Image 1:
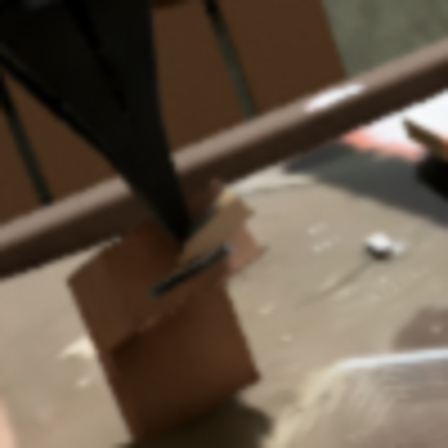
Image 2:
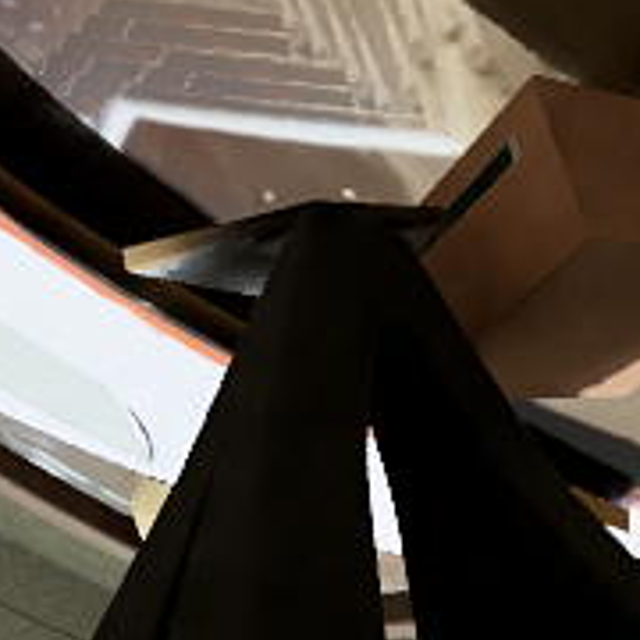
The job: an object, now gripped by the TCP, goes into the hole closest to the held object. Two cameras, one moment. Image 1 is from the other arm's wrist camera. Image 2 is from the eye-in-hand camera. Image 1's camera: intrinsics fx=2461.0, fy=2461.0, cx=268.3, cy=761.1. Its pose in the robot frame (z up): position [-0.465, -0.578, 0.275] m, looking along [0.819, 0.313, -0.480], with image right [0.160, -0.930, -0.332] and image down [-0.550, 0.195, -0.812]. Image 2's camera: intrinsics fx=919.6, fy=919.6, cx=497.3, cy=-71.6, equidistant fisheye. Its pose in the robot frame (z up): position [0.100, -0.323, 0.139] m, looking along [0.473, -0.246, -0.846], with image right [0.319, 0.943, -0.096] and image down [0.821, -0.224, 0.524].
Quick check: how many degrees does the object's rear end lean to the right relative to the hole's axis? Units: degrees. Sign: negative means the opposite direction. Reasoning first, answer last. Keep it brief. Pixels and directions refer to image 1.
Leading end at [204, 250]
30 mm back along its center line: [226, 208]
If it were straight, that would be at [234, 228]
The difference has a component of 7.9 px to the left
At about 3.52 px/mm, that's 7.9 / 3.52 = 2.2 mm
Its rear end leans asin(2.2 / 30) = 4° that way, so its leading end points to the right
So: -4
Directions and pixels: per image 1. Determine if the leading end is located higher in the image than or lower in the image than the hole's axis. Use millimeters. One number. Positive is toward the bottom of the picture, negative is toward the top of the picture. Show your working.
Leading end at [204, 250], hole at [189, 270]
Gap along the axis ≈ 2.2 mm
Pushed straight in, it lands at [202, 252]
Its miss has a component of 19.5 px toward the top of the picture
Scale that way ≈ 3.5 px/mm
Offset = 19.5 / 3.5 = 5.6 mm
So: -5.6
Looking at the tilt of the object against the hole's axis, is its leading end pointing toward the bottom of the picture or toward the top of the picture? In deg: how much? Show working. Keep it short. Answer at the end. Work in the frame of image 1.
Leading end at [204, 250]
30 mm back along its center line: [226, 208]
If it were straight, that would be at [234, 228]
The difference has a component of 20.0 px toward the top of the picture
At about 3.66 px/mm, that's 20.0 / 3.66 = 5.5 mm
Its rear end leans asin(5.5 / 30) = 11° that way, so its leading end points toward the bottom of the picture
So: Down, 11 deg
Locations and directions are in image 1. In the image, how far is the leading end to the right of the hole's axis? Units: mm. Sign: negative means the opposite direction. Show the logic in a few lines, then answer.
Leading end at [204, 250], hole at [189, 270]
Gap along the axis ≈ 2.2 mm
Pushed straight in, it lands at [202, 252]
Its miss has a component of 13.1 px to the right
Scale that way ≈ 3.38 px/mm
Offset = 13.1 / 3.38 = 3.9 mm
So: 3.9
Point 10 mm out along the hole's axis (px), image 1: [199, 264]
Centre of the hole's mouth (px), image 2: [458, 208]
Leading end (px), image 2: [424, 247]
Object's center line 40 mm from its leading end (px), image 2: [133, 263]
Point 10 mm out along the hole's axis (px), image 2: [392, 198]
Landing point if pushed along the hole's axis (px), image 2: [438, 249]
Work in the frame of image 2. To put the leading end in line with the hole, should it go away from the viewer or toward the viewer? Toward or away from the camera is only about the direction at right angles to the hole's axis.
Toward
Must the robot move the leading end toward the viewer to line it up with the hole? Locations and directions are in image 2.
Yes
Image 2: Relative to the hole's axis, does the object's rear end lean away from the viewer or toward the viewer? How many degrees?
Toward, 5 deg
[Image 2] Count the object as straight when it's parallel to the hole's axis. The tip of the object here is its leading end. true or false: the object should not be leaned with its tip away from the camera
true
